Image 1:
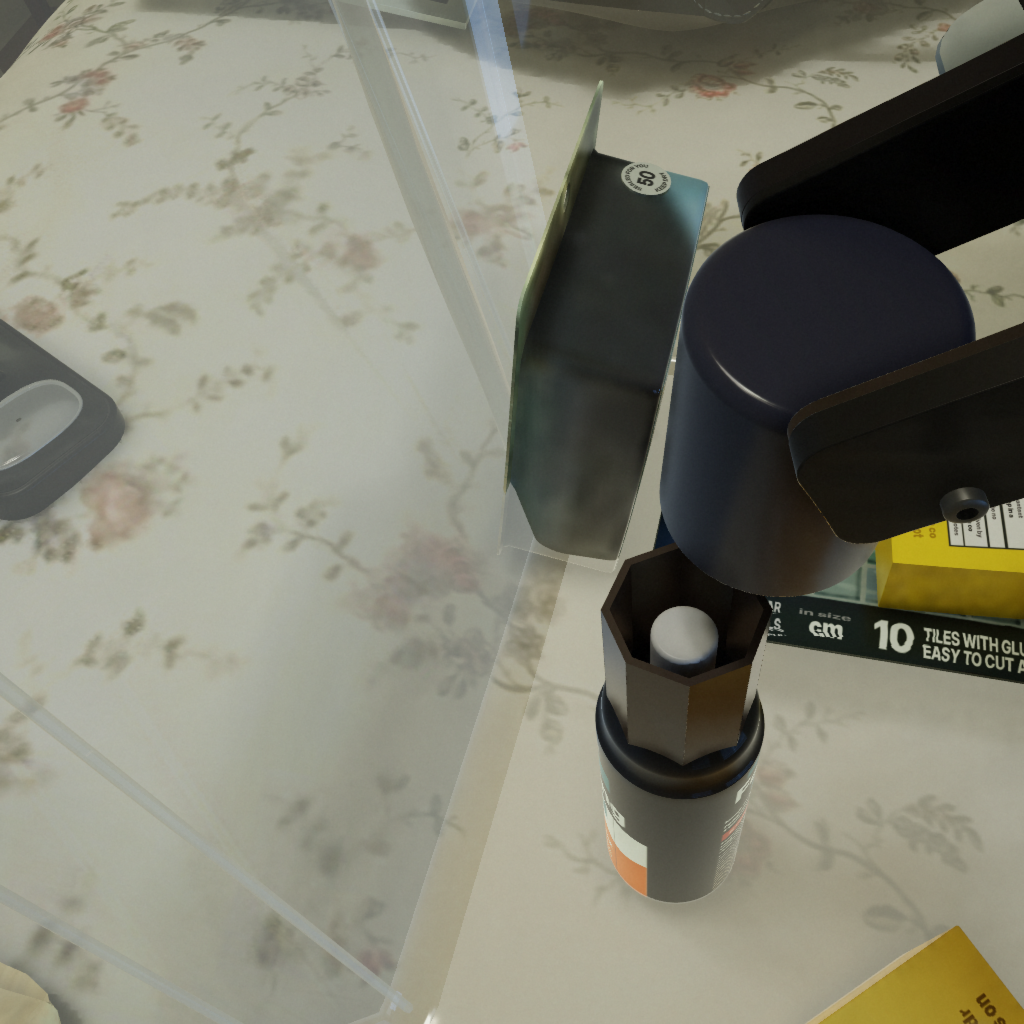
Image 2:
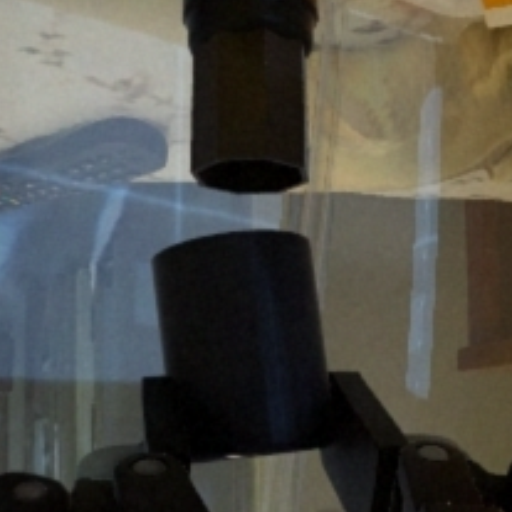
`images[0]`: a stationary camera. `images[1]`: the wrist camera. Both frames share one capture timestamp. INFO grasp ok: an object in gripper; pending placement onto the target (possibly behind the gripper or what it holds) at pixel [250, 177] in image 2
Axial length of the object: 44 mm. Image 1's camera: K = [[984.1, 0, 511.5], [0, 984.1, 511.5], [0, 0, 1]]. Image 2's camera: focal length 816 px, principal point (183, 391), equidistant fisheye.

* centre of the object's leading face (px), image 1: (770, 495)
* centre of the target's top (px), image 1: (686, 609)
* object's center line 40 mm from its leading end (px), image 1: (822, 332)
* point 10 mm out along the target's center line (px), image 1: (688, 578)
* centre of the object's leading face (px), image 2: (230, 253)
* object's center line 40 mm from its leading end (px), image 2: (254, 437)
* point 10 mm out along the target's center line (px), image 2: (250, 217)
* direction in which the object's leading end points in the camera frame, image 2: [-0.12, -0.99, 0.08]
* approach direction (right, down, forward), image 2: [0.02, -1.00, 0.06]
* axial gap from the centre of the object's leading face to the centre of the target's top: 22.1 mm
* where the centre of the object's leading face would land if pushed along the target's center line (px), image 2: (231, 157)
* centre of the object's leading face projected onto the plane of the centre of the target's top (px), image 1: (757, 572)
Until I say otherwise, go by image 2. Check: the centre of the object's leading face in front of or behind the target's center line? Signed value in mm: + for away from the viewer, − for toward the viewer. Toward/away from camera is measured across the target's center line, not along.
-13.9
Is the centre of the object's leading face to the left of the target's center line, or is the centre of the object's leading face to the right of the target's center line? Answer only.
left
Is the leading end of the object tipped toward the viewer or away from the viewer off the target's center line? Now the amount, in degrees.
away, 1°
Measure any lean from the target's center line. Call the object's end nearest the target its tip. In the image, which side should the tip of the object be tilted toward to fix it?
Right
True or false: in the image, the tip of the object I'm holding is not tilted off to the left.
False
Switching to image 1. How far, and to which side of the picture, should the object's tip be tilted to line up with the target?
4° to the right
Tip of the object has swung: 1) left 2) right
1
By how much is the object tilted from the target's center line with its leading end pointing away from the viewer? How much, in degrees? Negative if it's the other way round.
7
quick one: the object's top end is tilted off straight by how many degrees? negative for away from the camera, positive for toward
+7°
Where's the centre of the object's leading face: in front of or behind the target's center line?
behind
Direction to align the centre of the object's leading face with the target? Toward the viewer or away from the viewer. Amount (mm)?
toward, 9.4 mm
